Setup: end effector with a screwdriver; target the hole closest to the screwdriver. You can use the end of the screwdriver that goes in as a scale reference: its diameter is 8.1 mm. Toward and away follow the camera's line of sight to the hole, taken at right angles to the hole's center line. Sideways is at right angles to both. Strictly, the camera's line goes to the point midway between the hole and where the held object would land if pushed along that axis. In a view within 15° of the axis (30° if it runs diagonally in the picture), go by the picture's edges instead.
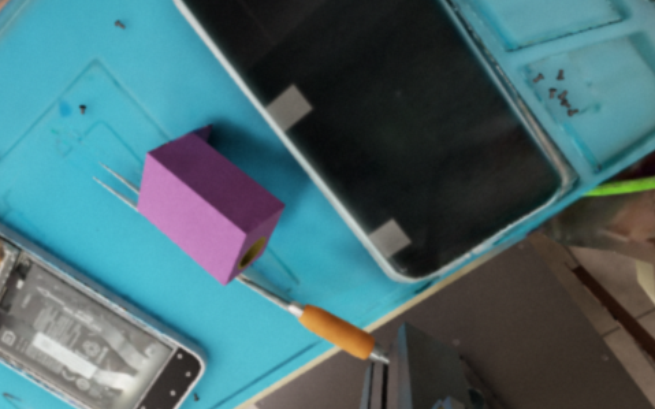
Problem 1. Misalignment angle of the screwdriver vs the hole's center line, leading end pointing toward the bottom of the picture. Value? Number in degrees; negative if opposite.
11

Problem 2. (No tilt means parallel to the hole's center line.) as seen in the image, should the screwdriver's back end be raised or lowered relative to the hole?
it should be lowered.

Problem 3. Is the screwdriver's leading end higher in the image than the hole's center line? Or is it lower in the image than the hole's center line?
lower

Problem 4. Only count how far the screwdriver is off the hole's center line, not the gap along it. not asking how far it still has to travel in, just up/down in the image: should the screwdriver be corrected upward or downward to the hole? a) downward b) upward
b

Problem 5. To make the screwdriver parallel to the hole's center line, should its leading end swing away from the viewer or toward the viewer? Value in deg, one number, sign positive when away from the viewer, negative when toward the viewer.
13
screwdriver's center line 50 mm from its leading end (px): [361, 344]
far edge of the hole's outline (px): [255, 255]
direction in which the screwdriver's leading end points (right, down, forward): [-0.87, -0.49, -0.04]
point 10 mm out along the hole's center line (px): [272, 270]
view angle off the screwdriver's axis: 90°
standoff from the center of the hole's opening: 0.0033 m
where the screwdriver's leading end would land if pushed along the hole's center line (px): [235, 273]
